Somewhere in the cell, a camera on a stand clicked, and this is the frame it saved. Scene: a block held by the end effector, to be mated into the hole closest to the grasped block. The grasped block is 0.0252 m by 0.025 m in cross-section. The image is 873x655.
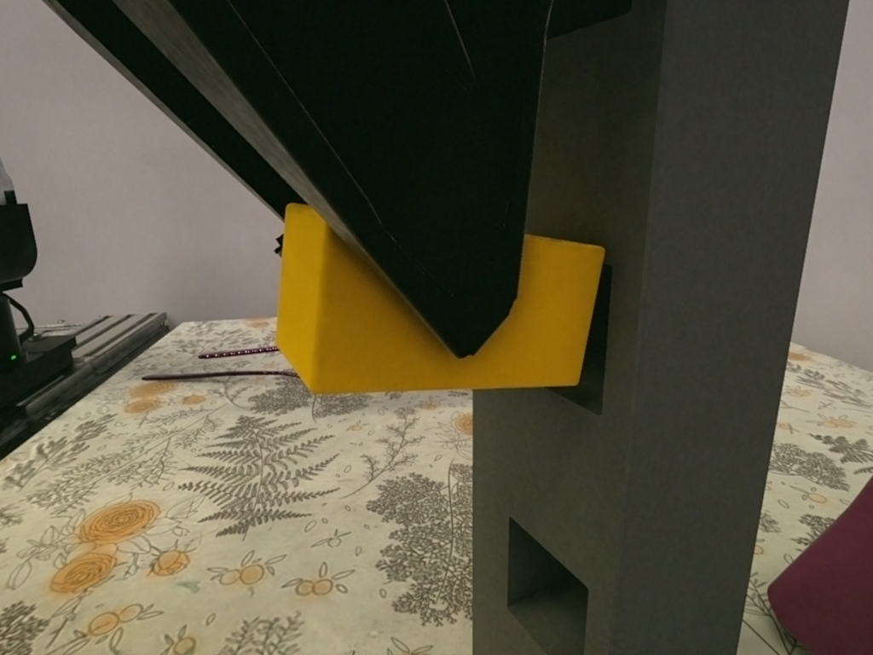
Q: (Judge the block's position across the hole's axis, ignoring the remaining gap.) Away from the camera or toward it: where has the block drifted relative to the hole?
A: Toward it

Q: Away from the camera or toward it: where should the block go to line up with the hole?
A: Away from it

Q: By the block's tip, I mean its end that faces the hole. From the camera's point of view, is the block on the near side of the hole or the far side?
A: The near side.

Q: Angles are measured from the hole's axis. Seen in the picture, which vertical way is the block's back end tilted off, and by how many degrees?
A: Up, 9.5°

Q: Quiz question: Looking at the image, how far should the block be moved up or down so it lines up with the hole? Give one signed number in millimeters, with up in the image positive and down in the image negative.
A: -4 mm

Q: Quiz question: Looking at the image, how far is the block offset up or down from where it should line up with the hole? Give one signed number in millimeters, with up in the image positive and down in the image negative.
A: +4 mm

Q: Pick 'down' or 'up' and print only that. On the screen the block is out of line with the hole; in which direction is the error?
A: up

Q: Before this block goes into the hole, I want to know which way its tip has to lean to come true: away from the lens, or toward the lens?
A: Toward the lens
